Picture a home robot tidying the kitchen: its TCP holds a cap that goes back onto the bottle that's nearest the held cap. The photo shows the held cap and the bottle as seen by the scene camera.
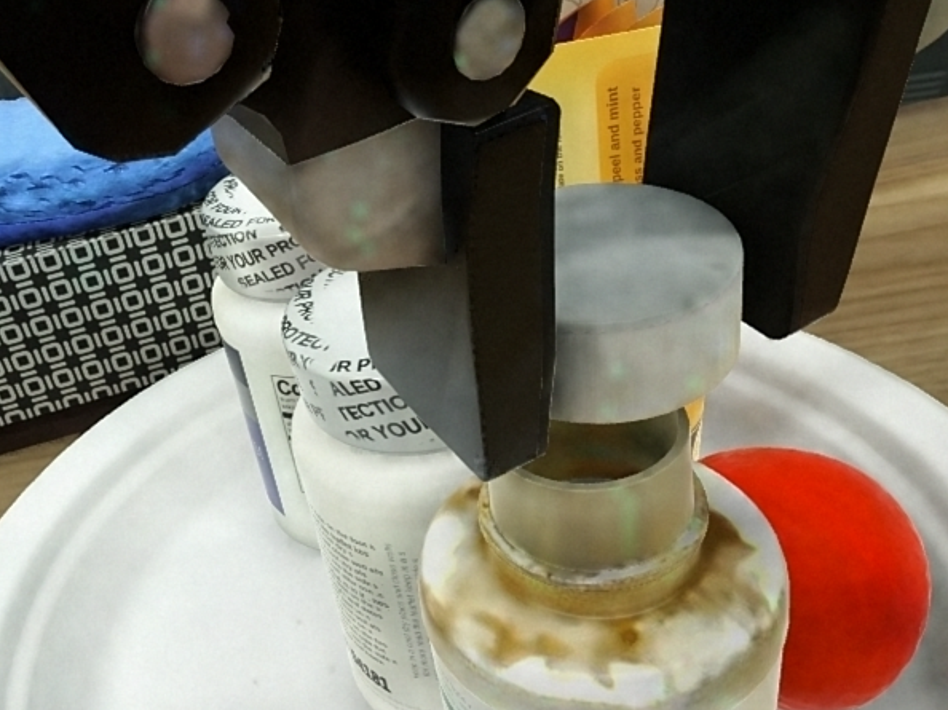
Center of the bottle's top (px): [584, 422]
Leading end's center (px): [595, 339]
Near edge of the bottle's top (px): [587, 490]
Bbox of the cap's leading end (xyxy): [462, 268, 739, 426]
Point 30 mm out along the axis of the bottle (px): [569, 167]
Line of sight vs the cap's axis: 53.5°
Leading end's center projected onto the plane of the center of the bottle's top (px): [598, 417]
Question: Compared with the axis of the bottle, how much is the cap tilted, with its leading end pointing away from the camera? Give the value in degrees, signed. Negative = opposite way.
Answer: 2.2
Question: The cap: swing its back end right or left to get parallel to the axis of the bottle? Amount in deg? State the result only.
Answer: 1.3° left
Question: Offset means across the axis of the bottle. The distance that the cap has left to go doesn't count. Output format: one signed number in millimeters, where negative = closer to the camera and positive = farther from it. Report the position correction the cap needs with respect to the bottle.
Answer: -0.7
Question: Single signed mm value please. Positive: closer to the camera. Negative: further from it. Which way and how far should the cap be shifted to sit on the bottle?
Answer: 0.7
